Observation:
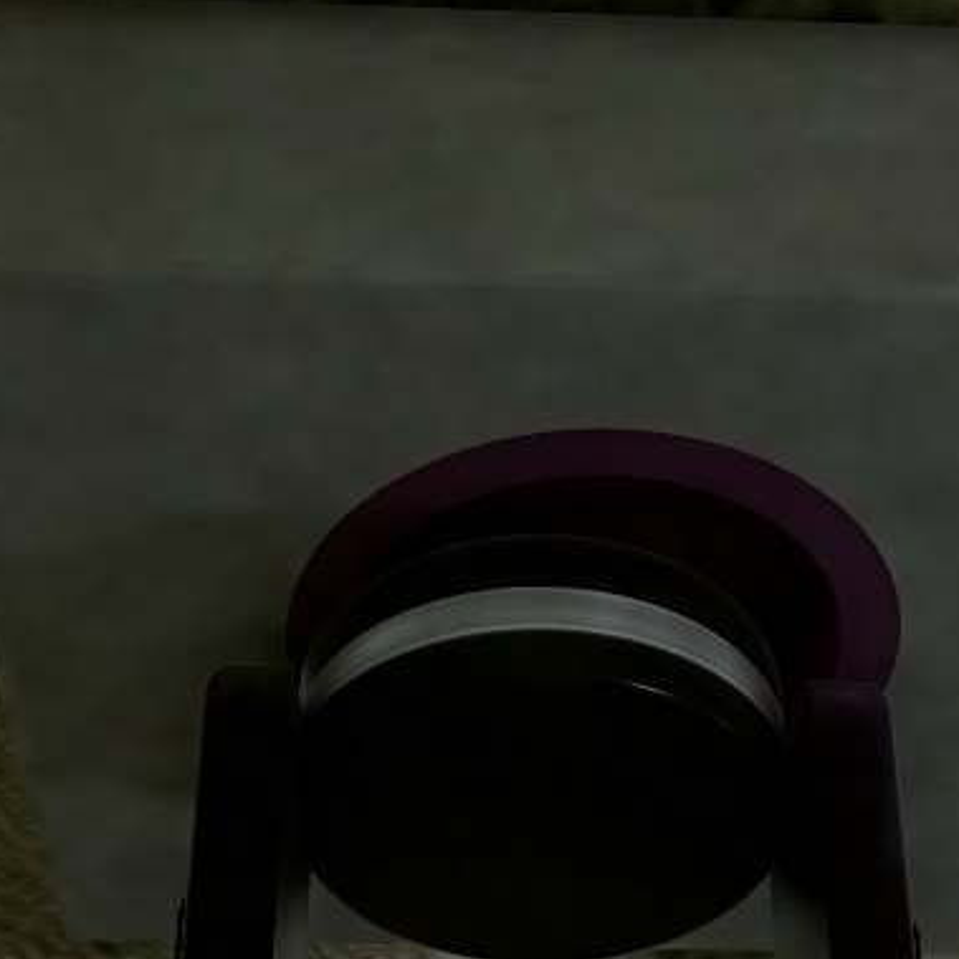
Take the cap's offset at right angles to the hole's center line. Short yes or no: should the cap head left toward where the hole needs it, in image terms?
No

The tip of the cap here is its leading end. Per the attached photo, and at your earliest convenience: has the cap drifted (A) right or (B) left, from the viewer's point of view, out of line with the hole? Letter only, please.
B

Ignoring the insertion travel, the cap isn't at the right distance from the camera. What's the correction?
Bring it closer to the camera.
